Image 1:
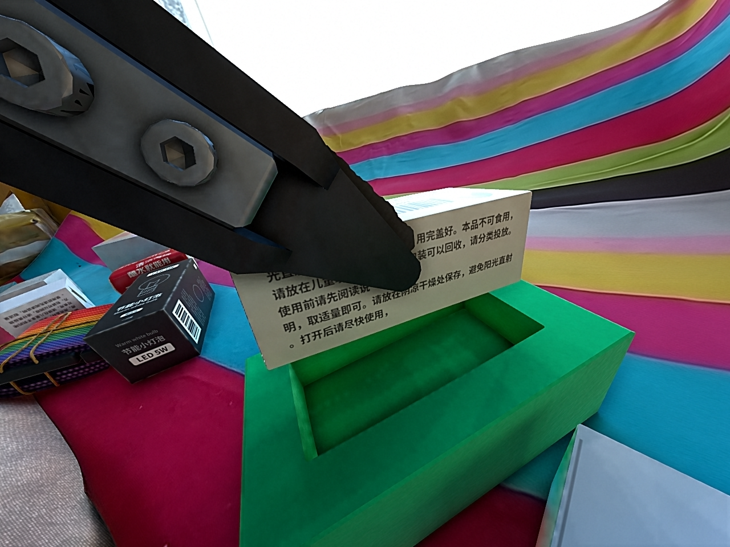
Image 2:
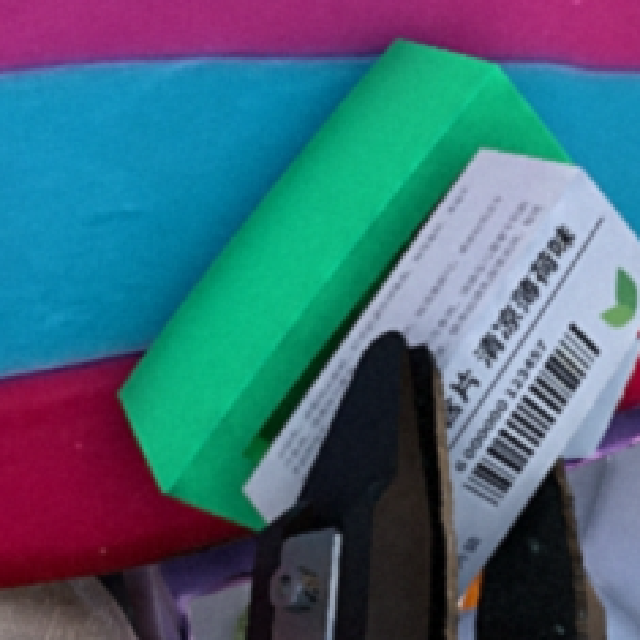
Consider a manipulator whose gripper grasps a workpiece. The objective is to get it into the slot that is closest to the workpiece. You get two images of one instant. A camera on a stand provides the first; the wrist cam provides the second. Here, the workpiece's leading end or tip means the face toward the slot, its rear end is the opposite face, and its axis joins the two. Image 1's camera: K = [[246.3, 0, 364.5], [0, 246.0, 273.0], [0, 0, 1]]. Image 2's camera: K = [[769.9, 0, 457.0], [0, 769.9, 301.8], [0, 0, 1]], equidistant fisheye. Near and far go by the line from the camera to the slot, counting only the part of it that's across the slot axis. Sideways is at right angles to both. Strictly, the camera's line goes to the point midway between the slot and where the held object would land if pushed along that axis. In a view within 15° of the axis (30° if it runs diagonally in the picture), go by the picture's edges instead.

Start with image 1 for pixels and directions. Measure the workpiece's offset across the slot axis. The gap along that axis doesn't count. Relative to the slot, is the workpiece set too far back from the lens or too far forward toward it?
Too far back from the lens, 8.0 mm.

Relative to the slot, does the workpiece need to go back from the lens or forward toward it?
Forward toward the lens, 8.0 mm.

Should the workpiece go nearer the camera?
Yes

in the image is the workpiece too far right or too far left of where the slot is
too far left

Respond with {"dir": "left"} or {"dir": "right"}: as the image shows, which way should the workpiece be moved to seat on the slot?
{"dir": "right"}

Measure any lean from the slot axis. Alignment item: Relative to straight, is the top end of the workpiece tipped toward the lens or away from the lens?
The top end is tipped 7° away from the lens.

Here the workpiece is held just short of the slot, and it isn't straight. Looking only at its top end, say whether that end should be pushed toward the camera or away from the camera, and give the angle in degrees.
Toward the camera, 7°

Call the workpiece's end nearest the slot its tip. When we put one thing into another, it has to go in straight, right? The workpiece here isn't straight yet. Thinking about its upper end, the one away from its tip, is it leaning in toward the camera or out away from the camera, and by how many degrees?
Out away from the camera, 7 degrees.

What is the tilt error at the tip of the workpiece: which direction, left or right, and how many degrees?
Left, 4°

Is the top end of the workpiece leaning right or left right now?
Right
